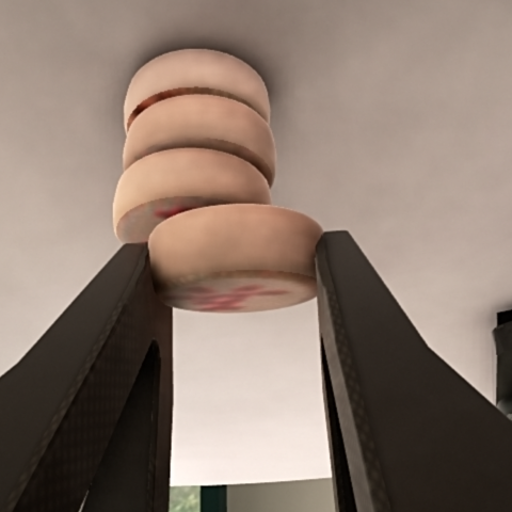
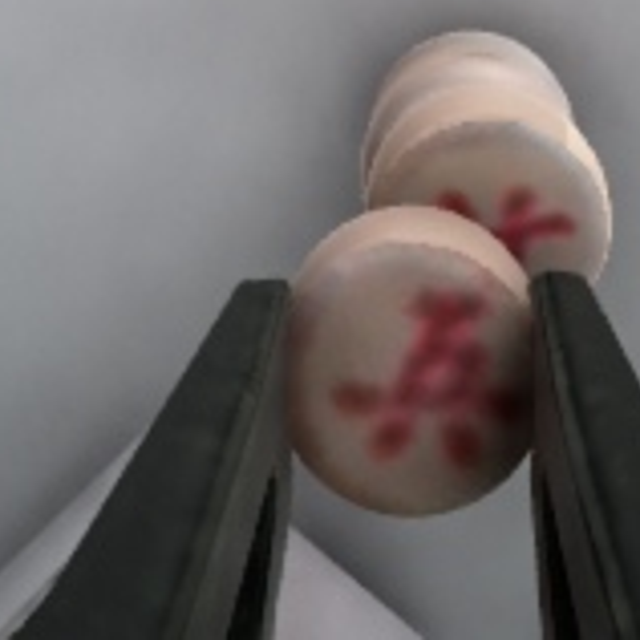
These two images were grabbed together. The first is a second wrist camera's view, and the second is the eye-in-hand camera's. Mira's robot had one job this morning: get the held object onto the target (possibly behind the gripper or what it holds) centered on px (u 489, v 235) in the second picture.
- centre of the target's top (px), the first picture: (192, 239)
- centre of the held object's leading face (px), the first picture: (236, 231)
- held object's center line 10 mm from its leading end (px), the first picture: (238, 297)
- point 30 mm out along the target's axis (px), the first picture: (187, 420)
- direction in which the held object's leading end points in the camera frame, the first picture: [-0.04, -0.92, 0.40]
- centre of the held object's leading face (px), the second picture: (411, 328)
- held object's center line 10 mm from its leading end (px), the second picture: (410, 383)
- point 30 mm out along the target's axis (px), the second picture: (521, 470)
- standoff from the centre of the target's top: 3.5 mm
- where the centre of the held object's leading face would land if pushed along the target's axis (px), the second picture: (411, 306)
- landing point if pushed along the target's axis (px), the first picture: (236, 211)
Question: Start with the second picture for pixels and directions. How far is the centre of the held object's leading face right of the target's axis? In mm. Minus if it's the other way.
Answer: -8.6
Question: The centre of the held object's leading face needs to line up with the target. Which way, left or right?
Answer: right
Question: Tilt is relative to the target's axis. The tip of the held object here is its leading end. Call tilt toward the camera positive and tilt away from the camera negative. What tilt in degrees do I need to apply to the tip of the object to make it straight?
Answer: +10°
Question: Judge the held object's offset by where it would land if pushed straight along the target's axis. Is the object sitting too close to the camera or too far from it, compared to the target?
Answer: Too far
